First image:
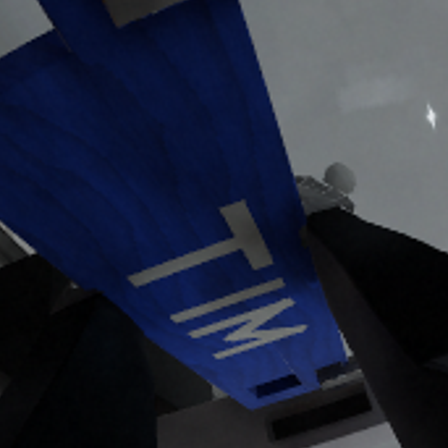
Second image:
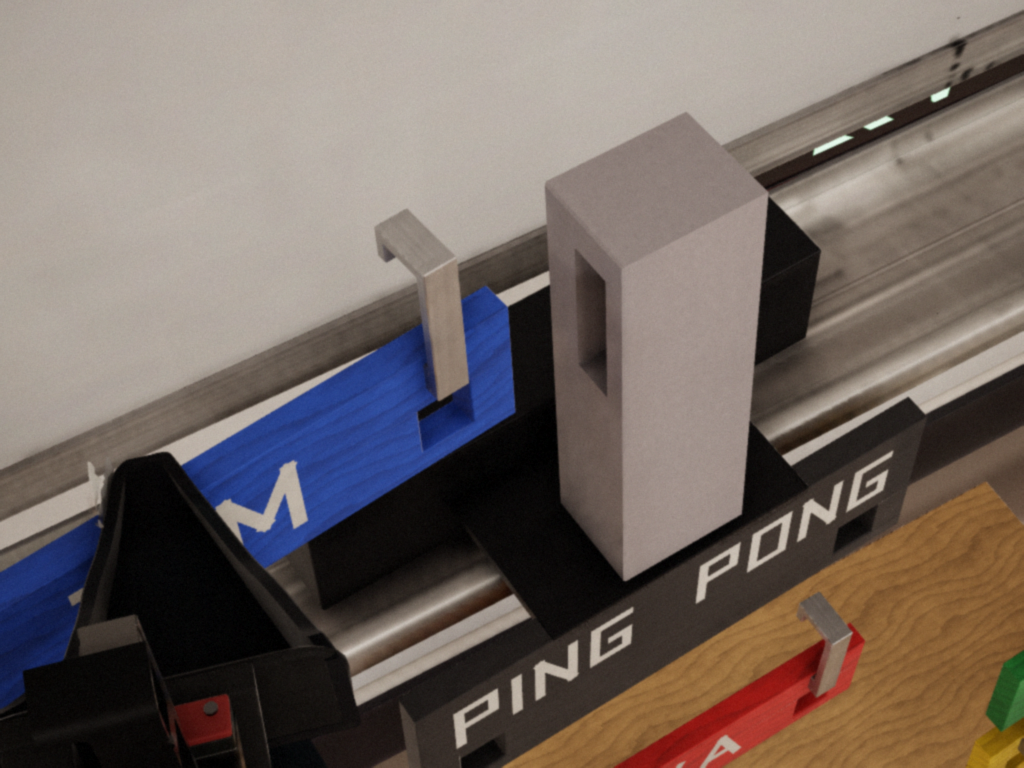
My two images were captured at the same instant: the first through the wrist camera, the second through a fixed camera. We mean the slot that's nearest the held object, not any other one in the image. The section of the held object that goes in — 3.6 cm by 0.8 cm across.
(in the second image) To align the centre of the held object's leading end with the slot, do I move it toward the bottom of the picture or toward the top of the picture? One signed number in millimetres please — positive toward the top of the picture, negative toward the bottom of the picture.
-4.1
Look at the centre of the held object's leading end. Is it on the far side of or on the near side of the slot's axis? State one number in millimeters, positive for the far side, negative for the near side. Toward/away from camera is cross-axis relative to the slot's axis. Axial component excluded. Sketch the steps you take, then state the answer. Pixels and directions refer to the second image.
The second image: leading end at (501, 350), slot at (591, 324)
The first image: leading end at (297, 383), slot at (316, 412)
Let g be the gap along the axis, d the offset away from the second image's camera, and s the offset downward in the second image
s ≈ -4.1 mm
In the second image it looks 19.7 mm out along the axis: 0.94 g + 0.34 d = 19.7
In the first image it looks 11.6 mm out along the axis: 0.29 g + 0.76 d - 0.57 s = 11.6
Solving: g = 19.2 mm, d = 4.9 mm
Final answer: 4.9
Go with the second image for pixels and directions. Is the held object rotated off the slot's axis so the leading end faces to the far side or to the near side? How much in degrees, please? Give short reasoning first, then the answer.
If it were straight, the held object would be seen about 73° from end-on
It's seen about 70° from end-on
Its rear end leans 73 - 70 = 3° to the near side, so its leading end points to the far side
Final answer: 3 deg to the far side
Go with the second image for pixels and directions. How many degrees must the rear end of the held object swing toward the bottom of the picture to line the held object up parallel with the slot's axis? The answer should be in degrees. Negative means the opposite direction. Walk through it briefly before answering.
Leading end at (501, 350)
50 mm back along its center line: (307, 468)
If it were straight, that would be at (298, 456)
The difference has a component of 14.4 px toward the bottom of the picture
At about 4.82 px/mm, that's 14.4 / 4.82 = 3.0 mm
Its rear end leans asin(3.0 / 50) = 3° that way, so its leading end points toward the top of the picture
Final answer: -3
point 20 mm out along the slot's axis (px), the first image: (306, 397)
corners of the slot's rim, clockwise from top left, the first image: (261, 413), (363, 381), (373, 409), (269, 442)
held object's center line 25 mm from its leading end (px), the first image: (282, 363)
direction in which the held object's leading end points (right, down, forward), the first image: [0.18, 0.41, 0.90]
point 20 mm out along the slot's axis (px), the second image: (513, 365)
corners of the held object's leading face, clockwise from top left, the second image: (485, 284), (508, 306), (516, 412), (494, 390)
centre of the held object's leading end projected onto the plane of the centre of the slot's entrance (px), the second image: (576, 311)
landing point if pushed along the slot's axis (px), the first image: (308, 398)
